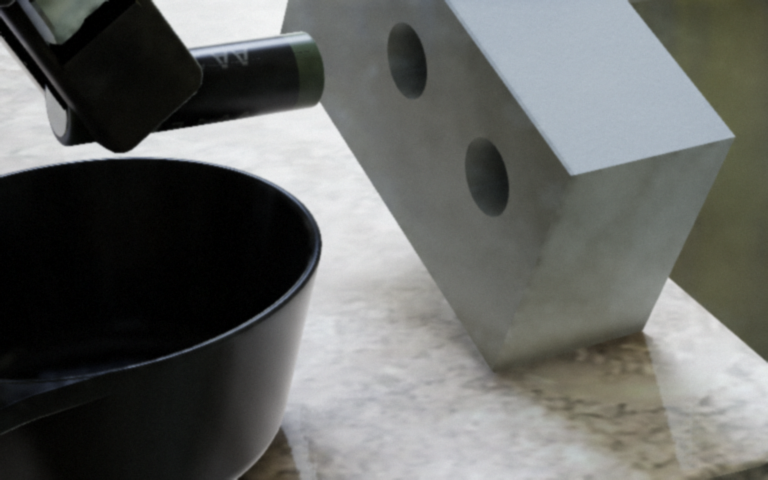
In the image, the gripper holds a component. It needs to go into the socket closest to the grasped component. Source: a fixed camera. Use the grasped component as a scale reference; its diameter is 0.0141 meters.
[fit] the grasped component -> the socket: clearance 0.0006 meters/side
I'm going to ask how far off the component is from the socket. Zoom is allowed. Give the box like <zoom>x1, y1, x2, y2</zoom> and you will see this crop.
<zoom>80, 0, 470, 390</zoom>
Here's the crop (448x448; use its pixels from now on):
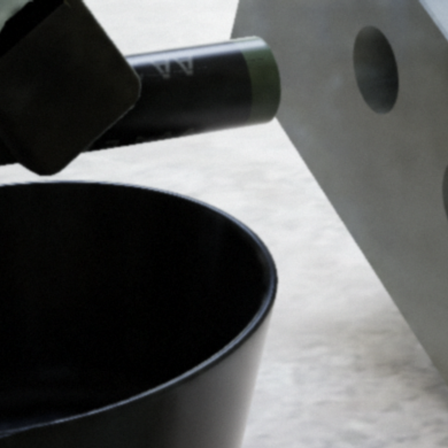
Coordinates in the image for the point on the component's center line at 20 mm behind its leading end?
x=155, y=95
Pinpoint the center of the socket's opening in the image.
x=375, y=70
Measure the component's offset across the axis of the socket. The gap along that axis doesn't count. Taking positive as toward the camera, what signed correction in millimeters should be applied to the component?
-10 mm
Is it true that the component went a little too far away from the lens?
No
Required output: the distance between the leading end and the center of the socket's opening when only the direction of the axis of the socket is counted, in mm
25 mm
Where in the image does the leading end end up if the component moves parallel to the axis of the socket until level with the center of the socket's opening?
x=400, y=53
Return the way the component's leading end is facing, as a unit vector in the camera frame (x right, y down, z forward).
[0.88, -0.17, 0.45]
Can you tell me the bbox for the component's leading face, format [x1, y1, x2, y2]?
[249, 35, 288, 121]
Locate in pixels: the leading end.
x=268, y=78
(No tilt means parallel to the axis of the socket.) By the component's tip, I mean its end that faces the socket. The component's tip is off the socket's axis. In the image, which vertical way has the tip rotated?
Down
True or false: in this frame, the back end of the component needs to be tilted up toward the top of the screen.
False
